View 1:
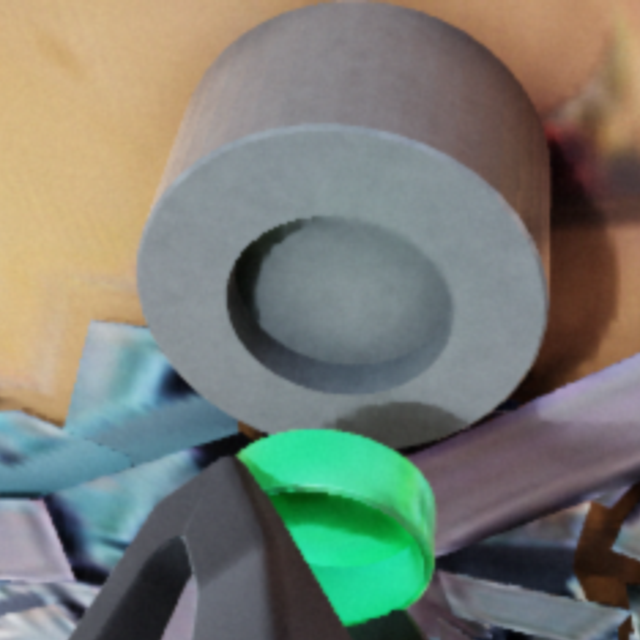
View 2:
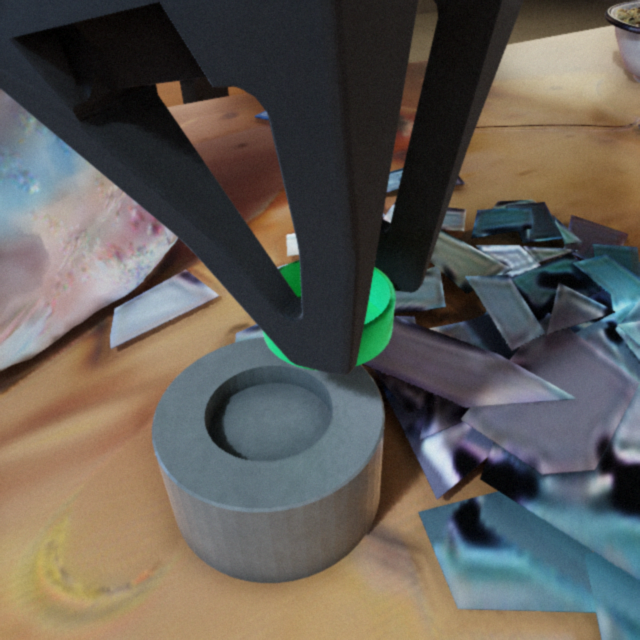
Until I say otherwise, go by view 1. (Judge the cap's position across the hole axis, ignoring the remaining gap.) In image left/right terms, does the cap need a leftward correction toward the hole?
Yes
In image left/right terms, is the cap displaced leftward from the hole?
No
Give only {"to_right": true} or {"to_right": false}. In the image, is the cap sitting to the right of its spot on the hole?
{"to_right": true}
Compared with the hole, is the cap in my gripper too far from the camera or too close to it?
It's too far from the camera.
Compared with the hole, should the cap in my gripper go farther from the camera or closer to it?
It should go closer to the camera.
